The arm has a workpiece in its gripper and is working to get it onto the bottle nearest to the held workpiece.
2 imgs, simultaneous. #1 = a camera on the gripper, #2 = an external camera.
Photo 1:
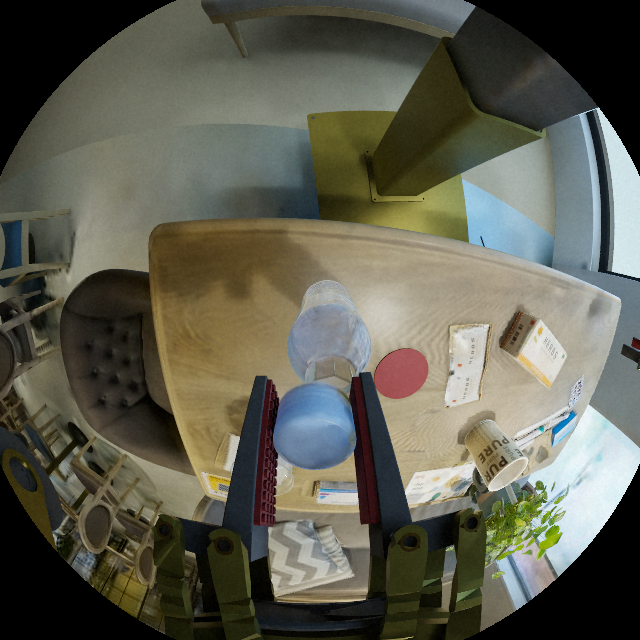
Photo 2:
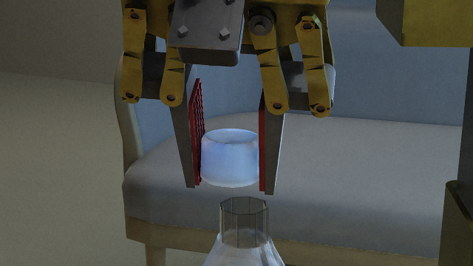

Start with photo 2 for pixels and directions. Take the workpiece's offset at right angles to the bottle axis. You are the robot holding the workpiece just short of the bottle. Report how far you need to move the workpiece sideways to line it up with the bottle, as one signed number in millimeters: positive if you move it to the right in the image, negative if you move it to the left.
+7.0 mm
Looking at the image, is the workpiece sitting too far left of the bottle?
Yes
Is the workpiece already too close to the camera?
No
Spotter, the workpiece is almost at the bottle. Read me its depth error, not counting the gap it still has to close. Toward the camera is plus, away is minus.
-3.6 mm
